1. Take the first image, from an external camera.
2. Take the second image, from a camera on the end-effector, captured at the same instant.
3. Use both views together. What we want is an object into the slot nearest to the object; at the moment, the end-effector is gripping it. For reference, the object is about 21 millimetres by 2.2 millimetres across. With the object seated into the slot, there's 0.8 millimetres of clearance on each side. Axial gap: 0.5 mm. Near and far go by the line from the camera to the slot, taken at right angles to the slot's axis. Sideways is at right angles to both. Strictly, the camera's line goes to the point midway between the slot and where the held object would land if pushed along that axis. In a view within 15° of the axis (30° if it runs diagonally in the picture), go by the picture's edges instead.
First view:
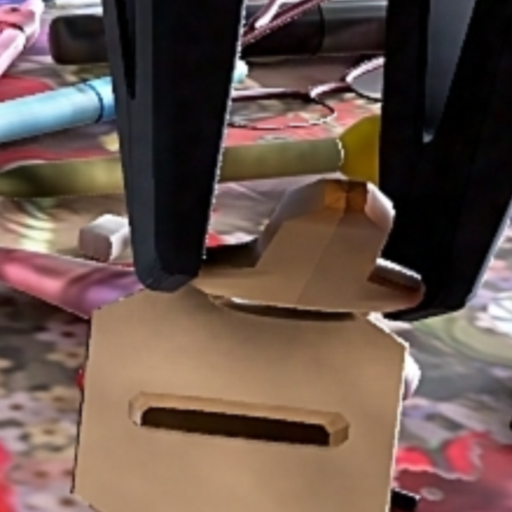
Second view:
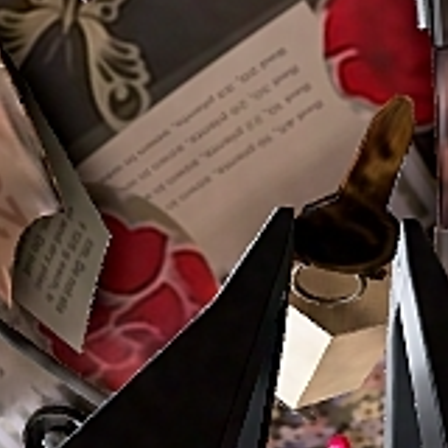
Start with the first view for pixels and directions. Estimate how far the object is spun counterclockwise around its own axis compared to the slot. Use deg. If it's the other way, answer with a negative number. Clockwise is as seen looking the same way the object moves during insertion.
-1
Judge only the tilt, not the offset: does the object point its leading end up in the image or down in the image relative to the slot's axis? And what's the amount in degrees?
Up, 1 deg
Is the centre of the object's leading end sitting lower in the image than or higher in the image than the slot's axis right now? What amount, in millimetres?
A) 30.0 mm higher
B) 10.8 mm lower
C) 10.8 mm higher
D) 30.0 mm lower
C
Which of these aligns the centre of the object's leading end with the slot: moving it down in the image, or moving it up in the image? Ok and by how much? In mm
Down, 10.8 mm
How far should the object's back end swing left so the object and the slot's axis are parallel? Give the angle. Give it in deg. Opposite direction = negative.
0
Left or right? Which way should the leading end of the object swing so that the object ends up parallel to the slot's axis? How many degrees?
0 deg
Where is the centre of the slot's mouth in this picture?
[238, 419]
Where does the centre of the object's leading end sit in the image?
[284, 312]
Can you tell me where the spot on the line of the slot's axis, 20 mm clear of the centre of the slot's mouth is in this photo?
[243, 405]
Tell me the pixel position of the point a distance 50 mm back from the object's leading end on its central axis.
[336, 212]
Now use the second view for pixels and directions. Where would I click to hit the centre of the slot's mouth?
[338, 264]
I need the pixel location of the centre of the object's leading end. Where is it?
[318, 302]
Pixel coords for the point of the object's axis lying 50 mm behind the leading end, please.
[394, 123]
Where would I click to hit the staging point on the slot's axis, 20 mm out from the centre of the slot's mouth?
[364, 206]
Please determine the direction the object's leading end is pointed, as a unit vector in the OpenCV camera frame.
[-0.22, 0.60, 0.77]
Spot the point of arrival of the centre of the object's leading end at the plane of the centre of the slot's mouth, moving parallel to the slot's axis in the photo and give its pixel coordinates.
[318, 303]
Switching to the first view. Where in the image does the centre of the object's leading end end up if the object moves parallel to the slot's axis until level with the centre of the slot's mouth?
[284, 313]
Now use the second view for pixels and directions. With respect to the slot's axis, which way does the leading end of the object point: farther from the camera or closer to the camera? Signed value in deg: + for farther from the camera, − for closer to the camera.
-1
